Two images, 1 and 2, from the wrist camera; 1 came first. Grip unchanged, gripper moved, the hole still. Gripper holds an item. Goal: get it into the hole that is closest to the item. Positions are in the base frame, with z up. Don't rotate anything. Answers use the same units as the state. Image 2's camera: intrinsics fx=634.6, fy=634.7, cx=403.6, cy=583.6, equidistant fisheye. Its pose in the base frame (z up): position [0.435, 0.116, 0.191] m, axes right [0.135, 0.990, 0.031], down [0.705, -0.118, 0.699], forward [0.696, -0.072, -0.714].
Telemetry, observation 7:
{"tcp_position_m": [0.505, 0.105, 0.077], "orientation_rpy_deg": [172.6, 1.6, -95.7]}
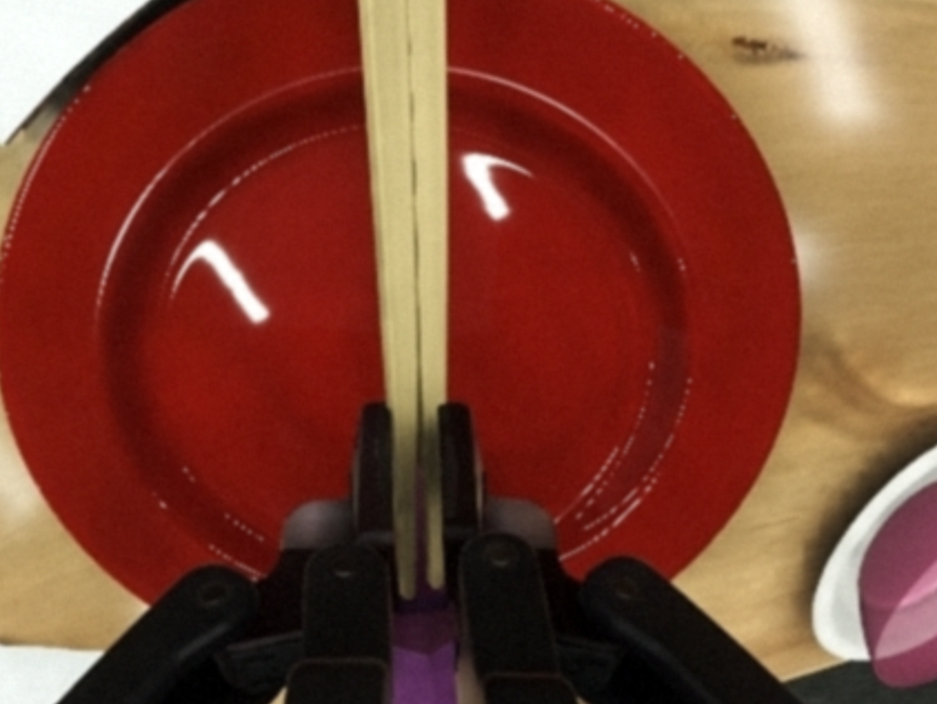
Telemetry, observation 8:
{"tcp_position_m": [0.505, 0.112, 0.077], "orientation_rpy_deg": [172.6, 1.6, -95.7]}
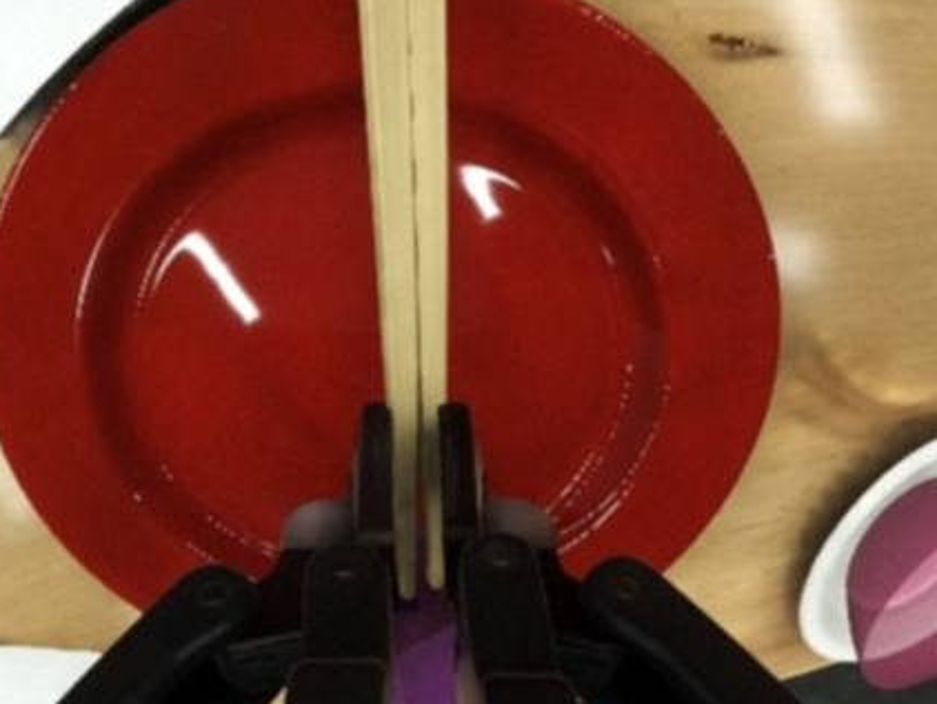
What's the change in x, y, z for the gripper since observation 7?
[0.000, 0.007, 0.000]
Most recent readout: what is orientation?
[172.6, 1.6, -95.7]
